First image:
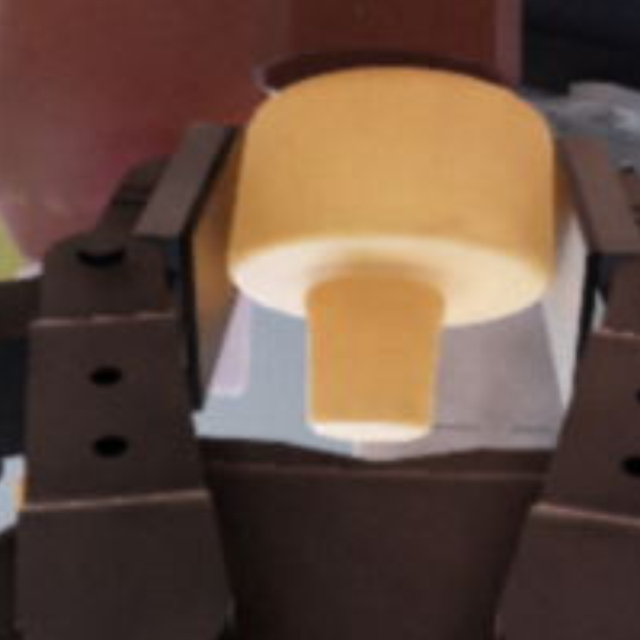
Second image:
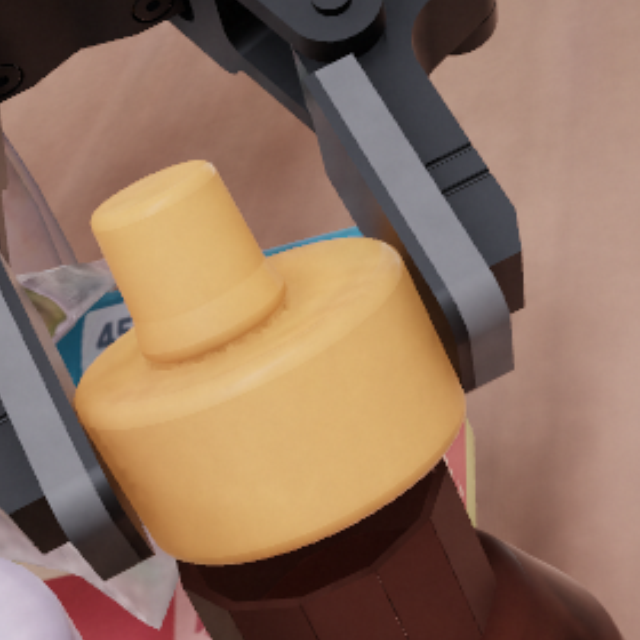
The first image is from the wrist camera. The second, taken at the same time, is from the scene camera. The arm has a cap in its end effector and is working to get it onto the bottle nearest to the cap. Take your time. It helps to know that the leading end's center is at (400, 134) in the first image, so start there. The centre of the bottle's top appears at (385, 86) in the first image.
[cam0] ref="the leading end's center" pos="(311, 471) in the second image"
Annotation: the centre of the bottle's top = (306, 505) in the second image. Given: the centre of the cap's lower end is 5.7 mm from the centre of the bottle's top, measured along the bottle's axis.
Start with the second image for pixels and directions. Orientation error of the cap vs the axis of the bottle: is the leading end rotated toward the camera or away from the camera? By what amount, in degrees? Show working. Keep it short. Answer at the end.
If it were straight, the cap would be seen about 56° from end-on
It's seen about 68° from end-on
Its back end leans 68 - 56 = 12° away from the camera, so its leading end points toward the camera
Final answer: Toward, 12°
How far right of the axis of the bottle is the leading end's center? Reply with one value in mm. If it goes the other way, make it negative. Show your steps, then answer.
Leading end at (311, 471), bottle at (306, 505)
Gap along the axis ≈ 5.7 mm
Pushed straight on, it lands at (329, 507)
Its miss has a component of 19.6 px right
Scale that way ≈ 8.38 px/mm
Offset = 19.6 / 8.38 = 2.3 mm
Final answer: 2.3
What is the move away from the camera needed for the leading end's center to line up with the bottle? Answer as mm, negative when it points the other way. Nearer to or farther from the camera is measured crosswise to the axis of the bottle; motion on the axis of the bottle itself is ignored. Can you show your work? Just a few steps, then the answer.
The second image: leading end at (311, 471), bottle at (306, 505)
The first image: leading end at (400, 134), bottle at (385, 86)
Let g be the gap along the axis, d the offset away from the second image's camera, and s the offset to the right in the second image
s ≈ 2.3 mm
In the second image it looks 3.3 mm out along the axis: 0.82 g + 0.57 d = 3.3
In the first image it looks 6.2 mm out along the axis: 0.96 g - 0.26 d + 0.01 s = 6.2
Solving: g = 5.8 mm, d = -2.5 mm
Final answer: 2.5
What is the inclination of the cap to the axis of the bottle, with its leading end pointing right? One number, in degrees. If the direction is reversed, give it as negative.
0
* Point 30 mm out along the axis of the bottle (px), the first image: (375, 316)
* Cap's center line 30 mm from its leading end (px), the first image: (393, 356)
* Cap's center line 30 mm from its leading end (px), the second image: (202, 247)
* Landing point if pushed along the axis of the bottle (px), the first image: (401, 92)
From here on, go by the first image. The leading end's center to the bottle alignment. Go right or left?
Left
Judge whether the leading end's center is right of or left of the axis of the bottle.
Right
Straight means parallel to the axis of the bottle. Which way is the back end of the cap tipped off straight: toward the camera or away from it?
The back end is tipped toward the camera.
